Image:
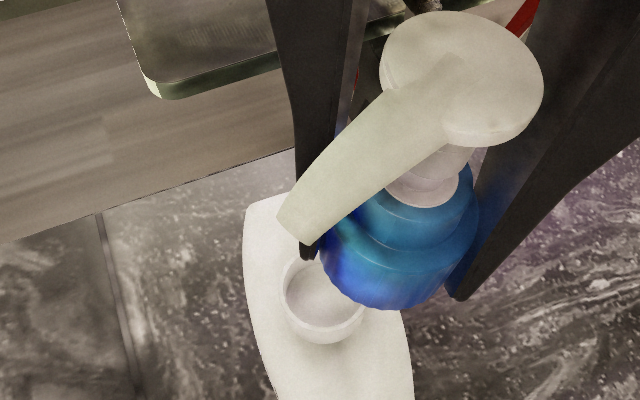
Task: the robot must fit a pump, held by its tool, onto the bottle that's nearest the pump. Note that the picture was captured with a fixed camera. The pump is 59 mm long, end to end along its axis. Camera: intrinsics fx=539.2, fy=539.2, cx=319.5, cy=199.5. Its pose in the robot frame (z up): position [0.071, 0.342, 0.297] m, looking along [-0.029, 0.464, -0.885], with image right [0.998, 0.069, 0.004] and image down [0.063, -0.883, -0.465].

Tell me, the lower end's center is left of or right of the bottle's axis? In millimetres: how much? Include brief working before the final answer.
Lower end at [383, 248], bottle at [323, 286]
Gap along the axis ≈ 34.0 mm
Pushed straight on, it lands at [370, 294]
Its miss has a component of 47.7 px right
Scale that way ≈ 3.51 px/mm
Offset = 47.7 / 3.51 = 13.6 mm
=> Right, 13.6 mm
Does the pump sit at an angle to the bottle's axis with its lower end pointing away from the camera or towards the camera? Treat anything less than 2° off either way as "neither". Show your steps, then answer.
If it were straight, the pump would be seen about 24° from end-on
It's seen about 27° from end-on
Its tail end leans 27 - 24 = 3° away from the camera, so its lower end points towards the camera
=> Towards
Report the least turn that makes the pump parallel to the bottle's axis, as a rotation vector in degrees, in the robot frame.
[2, -4, 0]
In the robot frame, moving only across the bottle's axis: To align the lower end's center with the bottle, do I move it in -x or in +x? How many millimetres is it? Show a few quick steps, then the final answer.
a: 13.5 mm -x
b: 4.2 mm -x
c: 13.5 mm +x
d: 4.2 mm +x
Move right ≈ -13.6 mm, along [0.99, -0.10, 0.00]
Move away from the camera ≈ 0.0 mm, along [0.10, 0.99, 0.00]
x: -13.6 × 0.99 + 0.0 × 0.1 = -13.5 mm
=> a
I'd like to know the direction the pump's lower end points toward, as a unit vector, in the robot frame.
[-0.07, -0.04, -1.00]
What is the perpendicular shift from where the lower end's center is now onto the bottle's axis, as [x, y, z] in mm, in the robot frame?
[-13.5, 1.3, 0.0]
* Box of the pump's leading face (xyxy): [317, 191, 449, 312]
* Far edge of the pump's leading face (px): [390, 192]
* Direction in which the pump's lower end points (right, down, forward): [-0.08, 0.49, 0.87]
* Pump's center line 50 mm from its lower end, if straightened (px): [421, 116]
